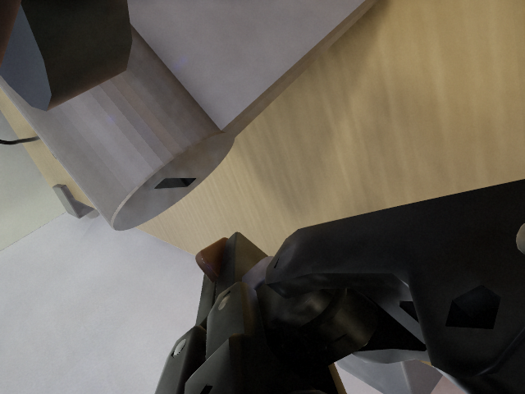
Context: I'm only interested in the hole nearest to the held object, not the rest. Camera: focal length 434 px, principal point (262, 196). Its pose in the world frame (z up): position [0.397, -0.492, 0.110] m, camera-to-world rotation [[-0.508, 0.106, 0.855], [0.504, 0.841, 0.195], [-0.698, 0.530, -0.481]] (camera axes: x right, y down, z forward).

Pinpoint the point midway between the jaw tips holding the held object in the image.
(247, 266)
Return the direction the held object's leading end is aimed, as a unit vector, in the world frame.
[0.33, -0.94, 0.01]
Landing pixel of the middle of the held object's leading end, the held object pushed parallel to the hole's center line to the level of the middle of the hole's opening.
(166, 191)
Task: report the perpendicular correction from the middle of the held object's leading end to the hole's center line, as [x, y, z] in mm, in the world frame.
[-2.0, -0.7, -3.5]
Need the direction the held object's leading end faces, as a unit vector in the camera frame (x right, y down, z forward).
[-0.65, -0.75, 0.09]
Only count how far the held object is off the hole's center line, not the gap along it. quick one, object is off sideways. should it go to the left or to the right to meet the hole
to the right
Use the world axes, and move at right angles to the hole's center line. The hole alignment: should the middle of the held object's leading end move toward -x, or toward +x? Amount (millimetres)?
-x, 2.0 mm
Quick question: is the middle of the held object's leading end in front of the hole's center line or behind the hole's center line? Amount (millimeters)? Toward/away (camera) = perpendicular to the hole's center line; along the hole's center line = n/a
behind, 0.8 mm
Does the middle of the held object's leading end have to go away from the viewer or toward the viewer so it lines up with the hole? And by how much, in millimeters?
toward, 0.8 mm
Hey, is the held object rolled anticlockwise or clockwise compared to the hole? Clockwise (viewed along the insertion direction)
anticlockwise
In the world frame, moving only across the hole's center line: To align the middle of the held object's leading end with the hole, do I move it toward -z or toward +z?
-z
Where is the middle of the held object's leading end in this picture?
(210, 245)
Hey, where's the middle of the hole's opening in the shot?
(177, 182)
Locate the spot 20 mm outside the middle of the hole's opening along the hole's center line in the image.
(219, 235)
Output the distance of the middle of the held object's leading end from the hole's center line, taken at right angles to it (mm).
4.1 mm
